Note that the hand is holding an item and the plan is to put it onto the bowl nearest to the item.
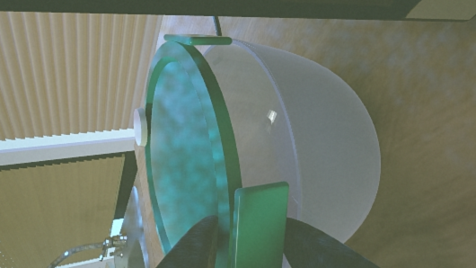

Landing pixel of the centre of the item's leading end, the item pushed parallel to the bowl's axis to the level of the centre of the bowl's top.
[220, 162]

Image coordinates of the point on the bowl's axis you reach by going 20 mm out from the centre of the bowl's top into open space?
[192, 164]

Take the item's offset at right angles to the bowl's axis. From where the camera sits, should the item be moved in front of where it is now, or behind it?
in front

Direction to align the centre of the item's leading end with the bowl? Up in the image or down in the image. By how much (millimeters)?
Up, 1 mm

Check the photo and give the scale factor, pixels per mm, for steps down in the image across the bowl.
1.7

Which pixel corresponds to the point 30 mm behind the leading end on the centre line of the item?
[162, 169]

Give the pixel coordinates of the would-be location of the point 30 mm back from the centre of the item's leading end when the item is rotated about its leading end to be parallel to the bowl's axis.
[161, 169]

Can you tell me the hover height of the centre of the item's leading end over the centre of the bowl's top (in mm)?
6 mm

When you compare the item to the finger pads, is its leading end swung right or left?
Right

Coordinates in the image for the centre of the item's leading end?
[210, 163]

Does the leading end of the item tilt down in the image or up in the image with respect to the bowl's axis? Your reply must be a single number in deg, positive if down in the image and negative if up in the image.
0

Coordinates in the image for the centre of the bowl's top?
[224, 159]

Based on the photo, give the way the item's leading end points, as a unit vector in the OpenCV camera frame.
[0.94, -0.07, 0.34]

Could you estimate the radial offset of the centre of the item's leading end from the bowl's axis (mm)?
7 mm
